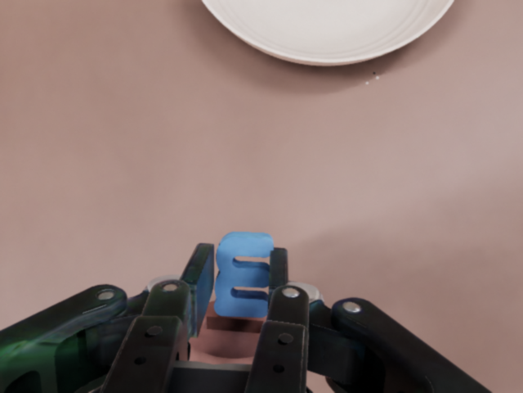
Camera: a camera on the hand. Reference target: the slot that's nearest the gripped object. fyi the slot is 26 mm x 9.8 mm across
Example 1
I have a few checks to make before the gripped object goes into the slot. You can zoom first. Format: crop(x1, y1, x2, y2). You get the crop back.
crop(130, 190, 310, 370)
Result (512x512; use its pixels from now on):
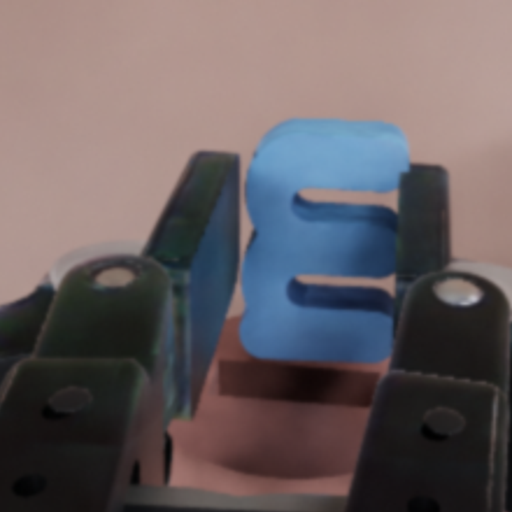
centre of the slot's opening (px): x=296, y=383
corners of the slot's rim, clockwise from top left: x=218, y=359, x=380, y=372, x=378, y=408, x=206, y=394
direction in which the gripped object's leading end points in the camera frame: [-0.07, 0.98, 0.21]
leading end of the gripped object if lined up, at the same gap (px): x=297, y=354
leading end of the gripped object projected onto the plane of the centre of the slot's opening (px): x=315, y=378
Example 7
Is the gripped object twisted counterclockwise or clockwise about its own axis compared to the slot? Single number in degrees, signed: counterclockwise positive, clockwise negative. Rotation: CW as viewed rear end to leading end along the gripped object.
2
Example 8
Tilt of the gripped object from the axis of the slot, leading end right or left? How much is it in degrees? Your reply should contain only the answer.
0 deg
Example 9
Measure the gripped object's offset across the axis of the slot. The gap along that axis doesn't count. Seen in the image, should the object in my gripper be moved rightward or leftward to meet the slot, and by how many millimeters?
Leftward, 3 mm
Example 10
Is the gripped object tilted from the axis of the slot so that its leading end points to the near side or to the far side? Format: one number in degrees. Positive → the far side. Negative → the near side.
-1
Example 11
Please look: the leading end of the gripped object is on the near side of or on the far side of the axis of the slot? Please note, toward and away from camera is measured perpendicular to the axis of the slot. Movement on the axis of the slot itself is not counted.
far side
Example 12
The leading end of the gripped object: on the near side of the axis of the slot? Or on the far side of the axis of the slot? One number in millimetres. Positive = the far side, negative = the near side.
1
